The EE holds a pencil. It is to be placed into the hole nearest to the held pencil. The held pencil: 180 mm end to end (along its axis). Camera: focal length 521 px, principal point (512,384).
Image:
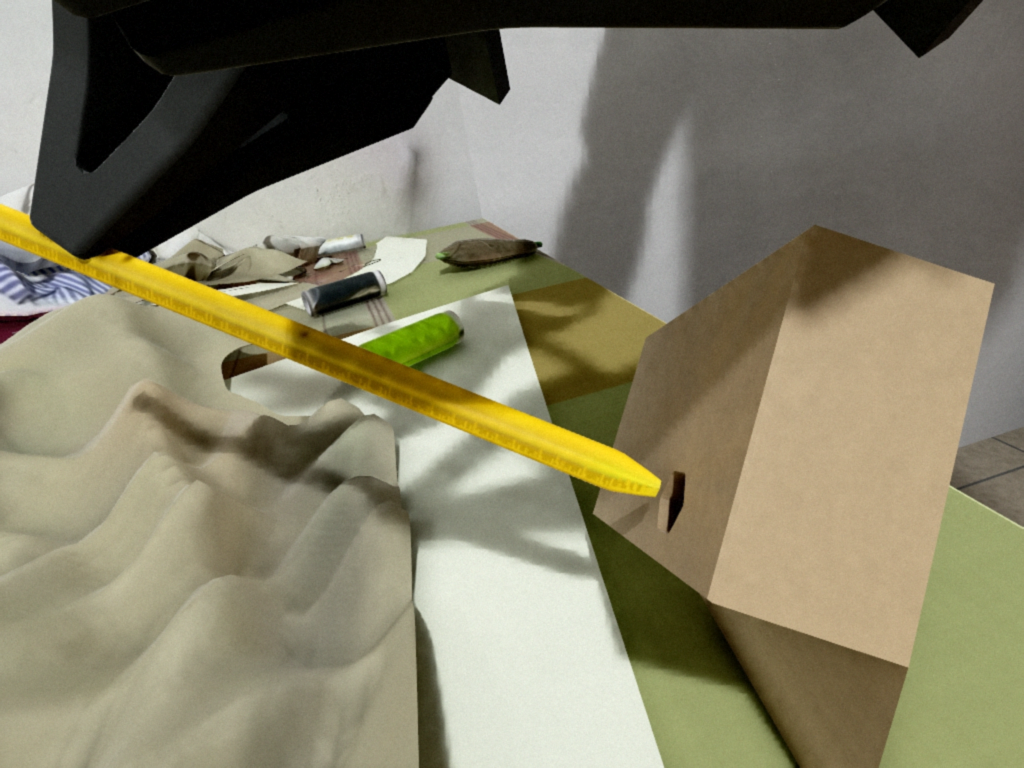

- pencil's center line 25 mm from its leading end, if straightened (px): (520,443)
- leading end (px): (659,489)
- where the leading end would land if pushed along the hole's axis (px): (670,492)
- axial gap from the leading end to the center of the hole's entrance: 2 mm

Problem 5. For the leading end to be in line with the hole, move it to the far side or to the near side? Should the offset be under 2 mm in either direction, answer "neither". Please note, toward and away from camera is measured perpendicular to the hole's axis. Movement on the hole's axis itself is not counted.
neither

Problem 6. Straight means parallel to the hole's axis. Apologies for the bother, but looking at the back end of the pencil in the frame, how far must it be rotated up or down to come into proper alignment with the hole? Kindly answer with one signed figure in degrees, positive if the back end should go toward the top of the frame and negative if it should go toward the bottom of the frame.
-4°
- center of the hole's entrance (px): (671,501)

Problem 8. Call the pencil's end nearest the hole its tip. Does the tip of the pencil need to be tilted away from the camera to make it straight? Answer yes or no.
yes

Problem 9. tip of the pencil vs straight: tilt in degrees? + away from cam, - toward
-8°
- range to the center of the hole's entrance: 9.3 cm
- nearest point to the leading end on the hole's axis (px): (660,497)
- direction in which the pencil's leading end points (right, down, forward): [0.92, 0.36, -0.14]
